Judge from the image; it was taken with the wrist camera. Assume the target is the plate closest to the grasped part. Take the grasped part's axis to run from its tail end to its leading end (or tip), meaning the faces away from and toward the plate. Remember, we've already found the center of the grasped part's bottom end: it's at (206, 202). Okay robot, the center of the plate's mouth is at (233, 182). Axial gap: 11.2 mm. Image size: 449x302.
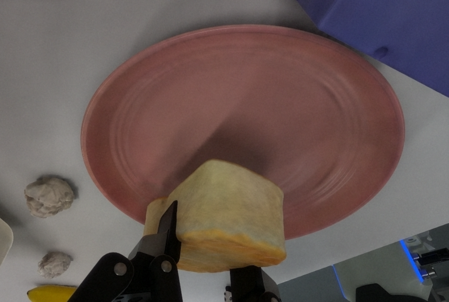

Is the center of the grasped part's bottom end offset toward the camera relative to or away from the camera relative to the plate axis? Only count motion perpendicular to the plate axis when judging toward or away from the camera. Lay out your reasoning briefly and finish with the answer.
Leading end at (206, 202), plate at (233, 182)
Gap along the axis ≈ 11.2 mm
Pushed straight in, it lands at (207, 189)
Its miss has a component of 7.9 px away from the camera
Scale that way ≈ 0.88 px/mm
Offset = 7.9 / 0.88 = 9.0 mm
So: away
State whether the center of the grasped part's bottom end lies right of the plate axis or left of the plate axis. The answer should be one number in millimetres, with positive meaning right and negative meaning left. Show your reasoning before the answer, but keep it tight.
Leading end at (206, 202), plate at (233, 182)
Gap along the axis ≈ 11.2 mm
Pushed straight in, it lands at (207, 189)
Its miss has a component of 25.8 px left
Scale that way ≈ 1.45 px/mm
Offset = 25.8 / 1.45 = 17.8 mm
So: -17.8
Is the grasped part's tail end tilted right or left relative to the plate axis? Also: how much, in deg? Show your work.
Leading end at (206, 202)
30 mm back along its center line: (198, 248)
If it were straight, that would be at (204, 246)
The difference has a component of 6.3 px left
At about 1.68 px/mm, that's 6.3 / 1.68 = 3.8 mm
Its tail end leans asin(3.8 / 30) = 7° that way, so its leading end points right
So: left, 7°
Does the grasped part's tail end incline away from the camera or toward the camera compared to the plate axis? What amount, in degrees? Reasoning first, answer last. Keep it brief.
If it were straight, the grasped part would be seen about 57° from end-on
It's seen about 66° from end-on
Its tail end leans 66 - 57 = 9° away from the camera, so its leading end points toward the camera
So: away, 9°
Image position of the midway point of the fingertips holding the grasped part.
(208, 221)
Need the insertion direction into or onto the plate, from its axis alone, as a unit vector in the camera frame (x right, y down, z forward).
[0.05, -0.71, 0.71]
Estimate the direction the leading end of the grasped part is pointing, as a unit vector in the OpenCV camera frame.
[0.17, -0.80, 0.58]
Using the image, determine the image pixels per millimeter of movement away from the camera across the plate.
0.9
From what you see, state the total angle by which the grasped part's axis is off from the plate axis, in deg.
11°
